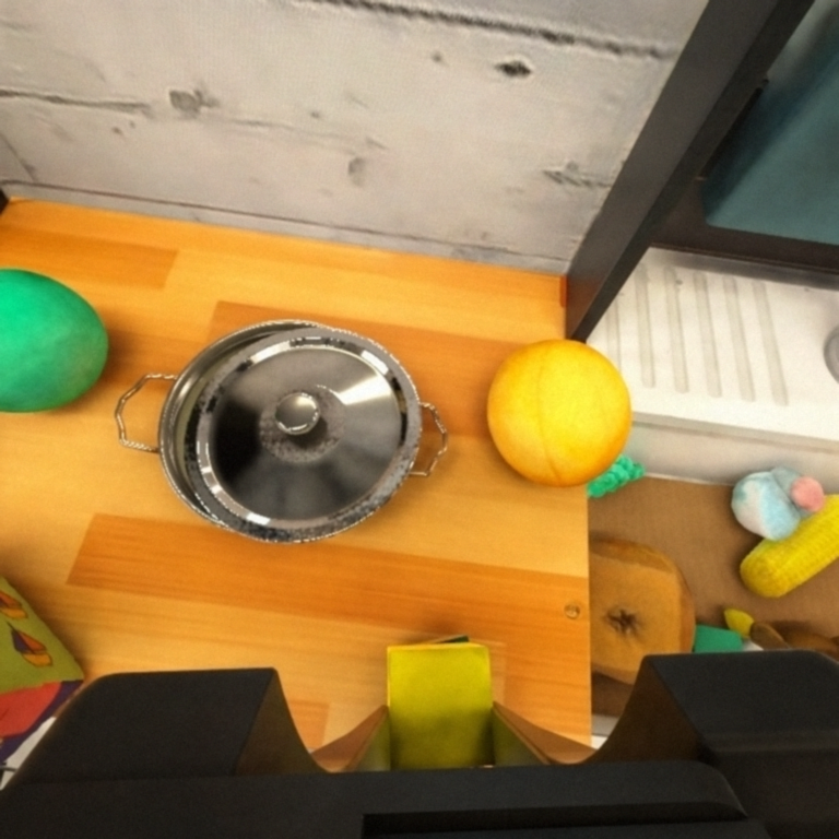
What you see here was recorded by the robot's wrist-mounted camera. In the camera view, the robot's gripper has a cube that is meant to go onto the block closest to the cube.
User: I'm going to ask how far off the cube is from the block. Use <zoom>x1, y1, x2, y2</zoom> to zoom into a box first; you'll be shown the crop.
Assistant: <zoom>320, 570, 530, 780</zoom>
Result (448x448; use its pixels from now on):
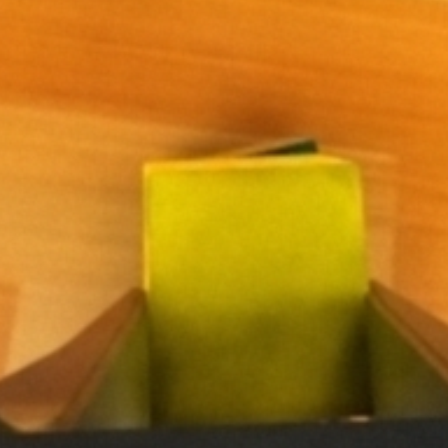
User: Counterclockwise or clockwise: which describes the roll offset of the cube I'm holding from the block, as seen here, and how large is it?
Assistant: Clockwise, 9°.
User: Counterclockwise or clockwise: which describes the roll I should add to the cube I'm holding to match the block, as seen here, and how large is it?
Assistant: Counterclockwise, 9°.
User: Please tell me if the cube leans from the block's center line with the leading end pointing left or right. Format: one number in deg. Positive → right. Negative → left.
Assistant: -1
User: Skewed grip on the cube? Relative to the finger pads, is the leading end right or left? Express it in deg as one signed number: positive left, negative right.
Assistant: 5
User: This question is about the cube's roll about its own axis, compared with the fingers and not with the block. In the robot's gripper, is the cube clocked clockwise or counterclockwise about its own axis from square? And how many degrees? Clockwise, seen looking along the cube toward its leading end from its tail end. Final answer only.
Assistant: 0°
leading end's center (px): (238, 261)
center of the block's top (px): (253, 253)
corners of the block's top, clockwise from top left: (149, 176), (317, 138), (361, 334), (182, 380)
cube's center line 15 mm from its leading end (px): (248, 276)
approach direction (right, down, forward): [-0.07, 0.40, 0.92]
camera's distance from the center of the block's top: 19.1 cm
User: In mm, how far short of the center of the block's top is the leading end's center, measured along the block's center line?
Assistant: Unclear when looking along the axis: roughly 0 to 20 mm. A look from the side would help.
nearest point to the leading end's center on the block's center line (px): (256, 258)
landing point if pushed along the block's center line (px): (235, 256)
